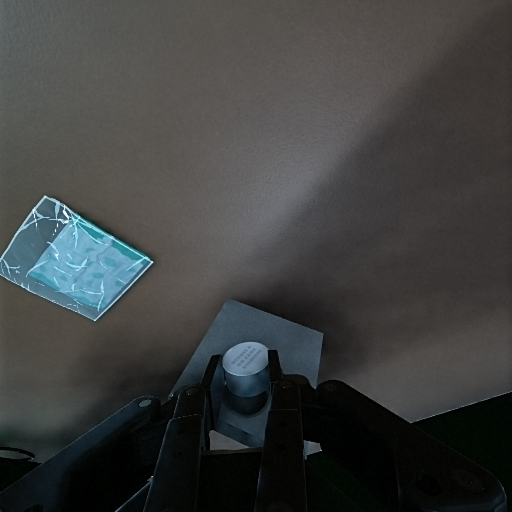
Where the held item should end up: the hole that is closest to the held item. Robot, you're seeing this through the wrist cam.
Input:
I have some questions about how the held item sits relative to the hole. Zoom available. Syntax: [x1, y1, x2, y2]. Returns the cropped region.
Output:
[170, 310, 290, 430]
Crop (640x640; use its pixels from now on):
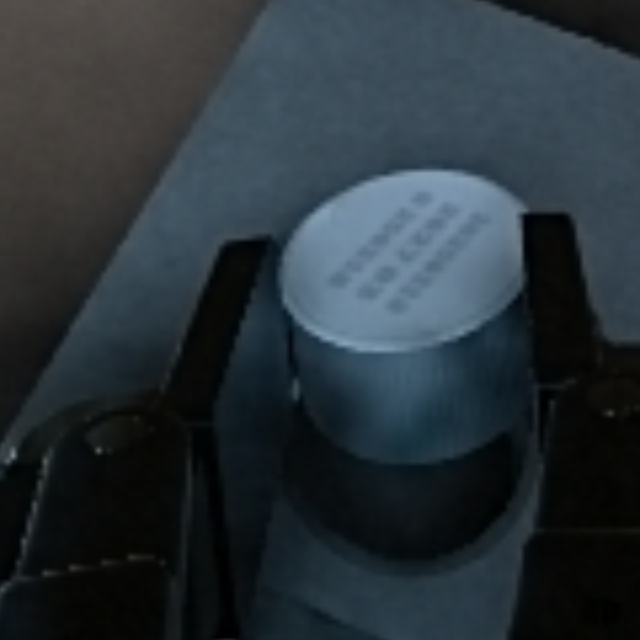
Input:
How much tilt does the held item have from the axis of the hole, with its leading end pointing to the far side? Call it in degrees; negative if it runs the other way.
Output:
-17.1
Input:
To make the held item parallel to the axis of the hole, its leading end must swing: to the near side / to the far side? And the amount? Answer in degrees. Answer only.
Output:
far side, 17.1°
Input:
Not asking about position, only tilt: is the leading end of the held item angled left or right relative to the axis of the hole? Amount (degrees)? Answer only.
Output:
right, 20.2°
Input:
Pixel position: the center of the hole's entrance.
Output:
[407, 424]
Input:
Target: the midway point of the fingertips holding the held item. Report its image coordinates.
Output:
[418, 308]
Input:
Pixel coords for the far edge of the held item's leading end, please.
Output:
[462, 270]
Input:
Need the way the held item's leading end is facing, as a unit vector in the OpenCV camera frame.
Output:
[0.12, 0.95, 0.29]
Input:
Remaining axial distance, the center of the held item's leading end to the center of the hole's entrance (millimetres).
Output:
17.6 mm
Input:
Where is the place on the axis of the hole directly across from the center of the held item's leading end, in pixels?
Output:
[426, 357]
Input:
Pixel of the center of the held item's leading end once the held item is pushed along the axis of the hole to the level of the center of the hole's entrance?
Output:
[406, 424]
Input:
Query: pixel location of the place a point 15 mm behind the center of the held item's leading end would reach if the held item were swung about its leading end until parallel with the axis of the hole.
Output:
[443, 293]
